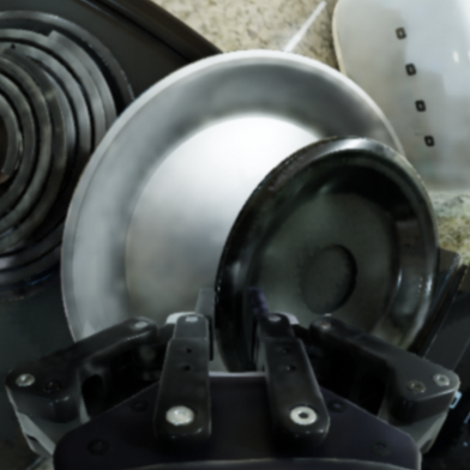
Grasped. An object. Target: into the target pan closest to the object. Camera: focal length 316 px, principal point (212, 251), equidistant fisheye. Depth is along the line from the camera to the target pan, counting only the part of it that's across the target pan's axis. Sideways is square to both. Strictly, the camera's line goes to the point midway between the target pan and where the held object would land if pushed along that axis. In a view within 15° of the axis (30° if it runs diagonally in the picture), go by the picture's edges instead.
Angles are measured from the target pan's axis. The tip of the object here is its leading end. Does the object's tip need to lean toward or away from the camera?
It needs to lean toward the camera.
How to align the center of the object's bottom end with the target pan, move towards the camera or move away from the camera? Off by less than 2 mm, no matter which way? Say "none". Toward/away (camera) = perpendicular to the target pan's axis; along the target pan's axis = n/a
Towards
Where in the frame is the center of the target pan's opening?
(293, 270)
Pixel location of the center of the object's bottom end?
(326, 278)
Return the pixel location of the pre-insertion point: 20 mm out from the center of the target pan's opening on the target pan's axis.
(310, 278)
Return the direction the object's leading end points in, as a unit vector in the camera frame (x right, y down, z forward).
[-0.27, -0.20, 0.94]
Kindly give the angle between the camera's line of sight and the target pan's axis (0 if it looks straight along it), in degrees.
40 degrees
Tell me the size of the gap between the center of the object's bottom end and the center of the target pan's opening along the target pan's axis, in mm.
21.0 mm
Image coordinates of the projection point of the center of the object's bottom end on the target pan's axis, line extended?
(310, 279)
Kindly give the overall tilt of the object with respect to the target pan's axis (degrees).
6 degrees
